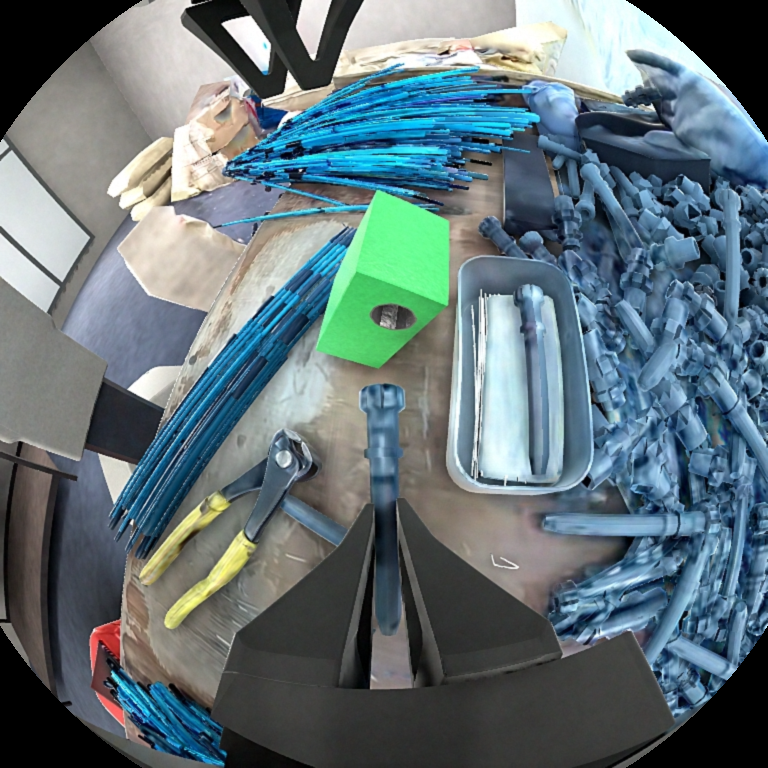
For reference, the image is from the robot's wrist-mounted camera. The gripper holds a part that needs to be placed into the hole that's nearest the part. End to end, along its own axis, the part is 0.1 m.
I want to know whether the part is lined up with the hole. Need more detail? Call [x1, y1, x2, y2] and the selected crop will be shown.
[200, 220, 570, 590]
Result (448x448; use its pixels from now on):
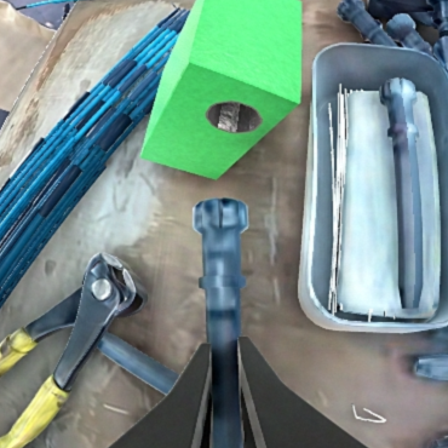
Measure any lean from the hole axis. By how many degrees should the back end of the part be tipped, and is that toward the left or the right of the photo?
9°, toward the left.
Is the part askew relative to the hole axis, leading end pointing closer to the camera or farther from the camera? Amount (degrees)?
Closer, 5°
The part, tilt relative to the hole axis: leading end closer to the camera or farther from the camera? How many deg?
Closer, 5°
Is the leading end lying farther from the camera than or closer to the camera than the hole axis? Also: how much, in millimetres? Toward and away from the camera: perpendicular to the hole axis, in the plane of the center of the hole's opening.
Farther, 4.0 mm
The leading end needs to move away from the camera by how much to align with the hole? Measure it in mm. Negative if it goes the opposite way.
-4.0
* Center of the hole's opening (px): (233, 118)
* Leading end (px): (220, 203)
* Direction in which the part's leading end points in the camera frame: [-0.03, -0.96, 0.28]
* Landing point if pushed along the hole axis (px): (231, 124)
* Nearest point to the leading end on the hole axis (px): (222, 199)
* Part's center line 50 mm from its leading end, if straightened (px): (197, 359)
